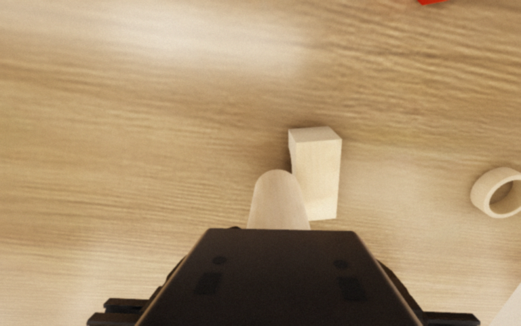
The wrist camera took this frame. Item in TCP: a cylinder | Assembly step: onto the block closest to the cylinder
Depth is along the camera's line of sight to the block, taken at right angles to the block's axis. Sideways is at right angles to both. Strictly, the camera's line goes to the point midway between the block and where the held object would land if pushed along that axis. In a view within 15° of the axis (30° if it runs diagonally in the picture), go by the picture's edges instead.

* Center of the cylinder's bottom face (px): (277, 190)
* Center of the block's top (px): (317, 183)
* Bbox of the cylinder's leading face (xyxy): [254, 169, 300, 211]
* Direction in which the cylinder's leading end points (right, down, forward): [0.05, -0.28, 0.96]
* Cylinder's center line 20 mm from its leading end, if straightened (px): (281, 208)
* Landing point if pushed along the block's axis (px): (276, 186)
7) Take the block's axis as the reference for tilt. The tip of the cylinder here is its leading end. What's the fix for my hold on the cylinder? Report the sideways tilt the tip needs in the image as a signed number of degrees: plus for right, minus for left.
-3.1°
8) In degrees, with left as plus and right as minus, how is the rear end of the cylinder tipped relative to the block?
+3.1°
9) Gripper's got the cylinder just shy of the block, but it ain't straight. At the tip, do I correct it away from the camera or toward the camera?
Toward
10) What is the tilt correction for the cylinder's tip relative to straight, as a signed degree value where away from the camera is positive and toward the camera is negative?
-10.6°
